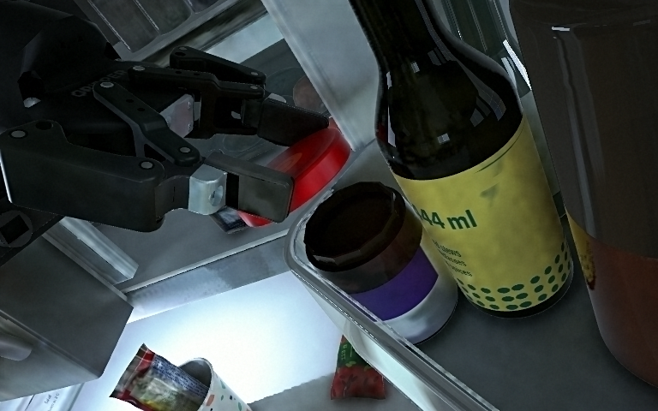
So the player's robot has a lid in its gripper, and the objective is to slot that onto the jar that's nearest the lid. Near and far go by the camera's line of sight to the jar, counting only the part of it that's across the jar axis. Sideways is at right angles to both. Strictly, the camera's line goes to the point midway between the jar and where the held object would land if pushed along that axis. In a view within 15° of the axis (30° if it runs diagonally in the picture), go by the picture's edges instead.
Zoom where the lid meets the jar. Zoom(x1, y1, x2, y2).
zoom(170, 100, 460, 390)
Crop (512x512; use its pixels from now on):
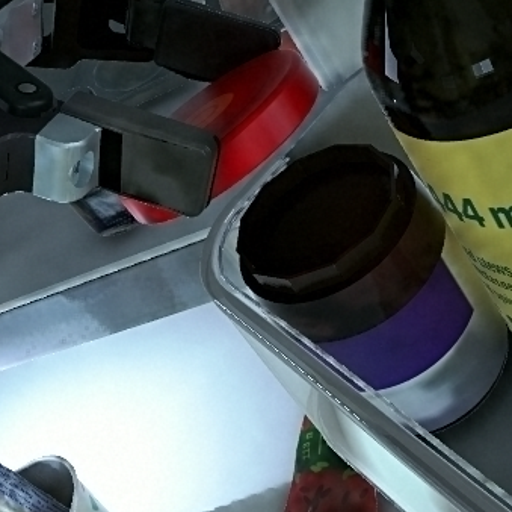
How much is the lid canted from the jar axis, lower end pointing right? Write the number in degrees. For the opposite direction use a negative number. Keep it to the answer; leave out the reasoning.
+2
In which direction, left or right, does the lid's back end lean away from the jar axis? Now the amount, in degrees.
2° left
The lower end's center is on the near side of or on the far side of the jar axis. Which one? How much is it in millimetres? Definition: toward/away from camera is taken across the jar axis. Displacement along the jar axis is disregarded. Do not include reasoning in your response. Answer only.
6.4 mm to the near side
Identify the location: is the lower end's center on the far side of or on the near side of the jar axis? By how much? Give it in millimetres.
6.4 mm to the near side
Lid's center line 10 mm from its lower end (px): [204, 119]
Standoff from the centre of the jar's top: 38.9 mm
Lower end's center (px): [226, 147]
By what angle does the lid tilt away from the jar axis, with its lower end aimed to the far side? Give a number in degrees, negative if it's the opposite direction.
-13
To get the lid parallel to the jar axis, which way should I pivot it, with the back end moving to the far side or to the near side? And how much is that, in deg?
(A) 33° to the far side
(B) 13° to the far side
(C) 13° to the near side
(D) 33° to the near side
C
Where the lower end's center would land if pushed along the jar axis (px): [290, 236]
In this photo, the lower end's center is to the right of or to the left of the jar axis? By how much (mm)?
11.1 mm left
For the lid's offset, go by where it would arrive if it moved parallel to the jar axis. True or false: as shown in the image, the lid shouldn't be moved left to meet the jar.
True
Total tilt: 13°
